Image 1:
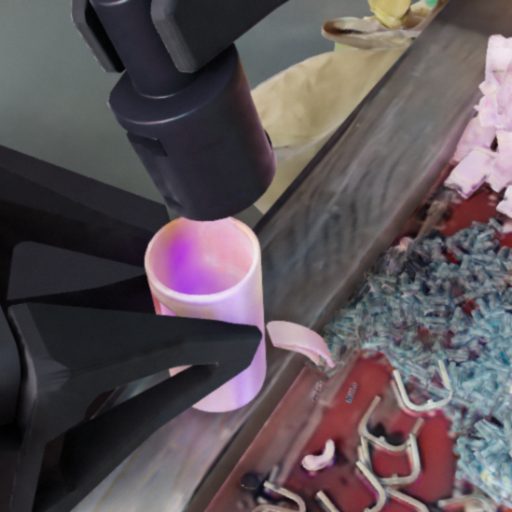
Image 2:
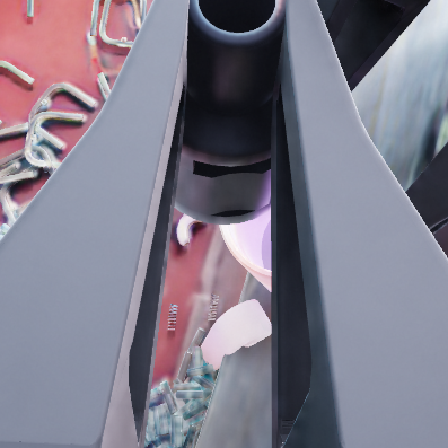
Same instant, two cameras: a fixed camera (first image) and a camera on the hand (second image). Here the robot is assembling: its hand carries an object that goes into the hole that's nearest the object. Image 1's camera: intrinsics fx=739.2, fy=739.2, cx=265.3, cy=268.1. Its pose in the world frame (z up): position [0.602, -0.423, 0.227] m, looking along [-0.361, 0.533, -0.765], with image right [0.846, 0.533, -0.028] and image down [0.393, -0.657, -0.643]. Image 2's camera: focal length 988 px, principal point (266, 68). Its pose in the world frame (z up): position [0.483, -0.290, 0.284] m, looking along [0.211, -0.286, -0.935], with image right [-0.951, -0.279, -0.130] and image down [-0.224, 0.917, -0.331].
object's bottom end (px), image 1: (219, 175)
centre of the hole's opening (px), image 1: (202, 253)
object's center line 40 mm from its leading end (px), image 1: (152, 35)
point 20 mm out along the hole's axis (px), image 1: (194, 199)
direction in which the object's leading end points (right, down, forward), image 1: [0.26, 0.55, 0.79]
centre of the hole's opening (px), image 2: (289, 205)
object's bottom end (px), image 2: (223, 154)
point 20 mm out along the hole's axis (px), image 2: (277, 184)
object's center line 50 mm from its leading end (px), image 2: (236, 9)
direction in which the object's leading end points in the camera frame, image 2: [-0.07, 0.47, 0.88]
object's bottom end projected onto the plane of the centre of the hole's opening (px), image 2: (249, 192)
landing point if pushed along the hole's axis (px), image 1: (229, 267)
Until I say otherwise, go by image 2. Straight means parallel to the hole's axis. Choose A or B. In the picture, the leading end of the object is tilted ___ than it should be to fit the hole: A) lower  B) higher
A
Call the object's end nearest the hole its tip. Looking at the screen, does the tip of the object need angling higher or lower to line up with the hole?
Higher
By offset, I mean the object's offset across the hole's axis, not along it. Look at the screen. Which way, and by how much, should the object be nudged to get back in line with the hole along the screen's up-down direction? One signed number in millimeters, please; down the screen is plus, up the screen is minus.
+3.0 mm
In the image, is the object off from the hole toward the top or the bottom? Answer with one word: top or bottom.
top
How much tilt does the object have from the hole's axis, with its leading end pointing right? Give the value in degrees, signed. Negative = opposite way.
-11
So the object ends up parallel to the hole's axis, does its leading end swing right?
yes
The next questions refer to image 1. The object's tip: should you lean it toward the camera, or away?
toward
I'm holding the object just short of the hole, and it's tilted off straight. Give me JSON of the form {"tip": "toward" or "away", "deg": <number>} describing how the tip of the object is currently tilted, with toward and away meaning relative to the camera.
{"tip": "away", "deg": 3}
